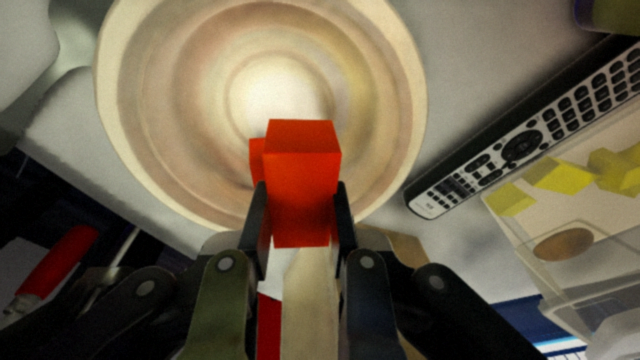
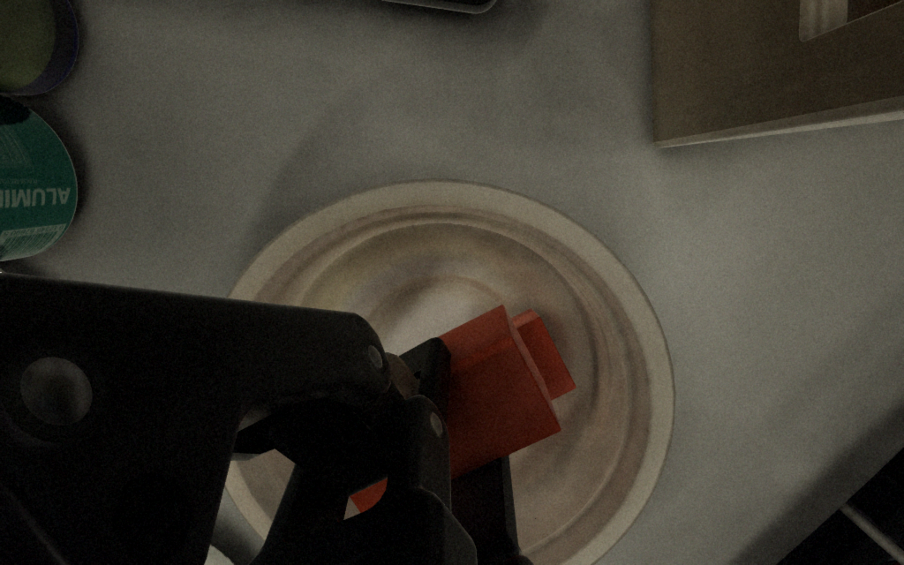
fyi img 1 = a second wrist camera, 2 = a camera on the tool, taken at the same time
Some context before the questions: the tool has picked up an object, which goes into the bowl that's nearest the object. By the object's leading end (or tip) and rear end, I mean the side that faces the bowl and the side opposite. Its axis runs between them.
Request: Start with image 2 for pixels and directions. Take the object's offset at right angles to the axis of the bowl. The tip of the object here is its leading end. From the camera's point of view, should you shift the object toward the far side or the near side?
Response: The far side
